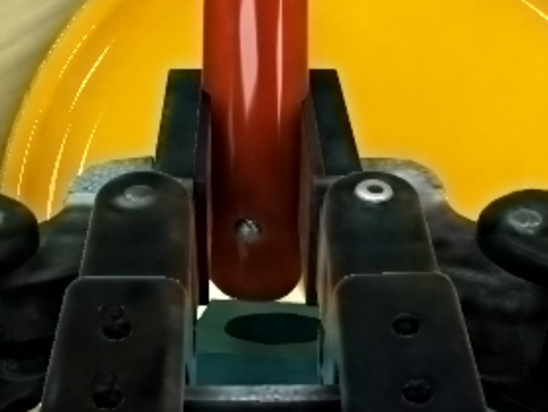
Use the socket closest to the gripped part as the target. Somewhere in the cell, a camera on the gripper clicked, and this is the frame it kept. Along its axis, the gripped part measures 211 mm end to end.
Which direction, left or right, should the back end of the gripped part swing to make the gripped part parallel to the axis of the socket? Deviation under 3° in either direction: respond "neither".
neither
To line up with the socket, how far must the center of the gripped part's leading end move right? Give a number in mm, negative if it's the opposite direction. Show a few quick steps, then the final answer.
Leading end at [255, 296], socket at [277, 327]
Gap along the axis ≈ 6.0 mm
Pushed straight in, it lands at [255, 328]
Its miss has a component of 22.2 px left
Scale that way ≈ 5.65 px/mm
Offset = 22.2 / 5.65 = 3.9 mm
So: 3.9
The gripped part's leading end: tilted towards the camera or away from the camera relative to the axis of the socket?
Away
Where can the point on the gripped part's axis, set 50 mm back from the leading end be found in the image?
[254, 19]
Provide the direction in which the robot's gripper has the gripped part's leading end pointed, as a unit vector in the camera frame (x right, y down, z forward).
[-0.01, 0.94, 0.35]
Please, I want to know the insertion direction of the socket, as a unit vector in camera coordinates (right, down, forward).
[0.00, 0.99, 0.13]
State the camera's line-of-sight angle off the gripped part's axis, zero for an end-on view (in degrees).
57°
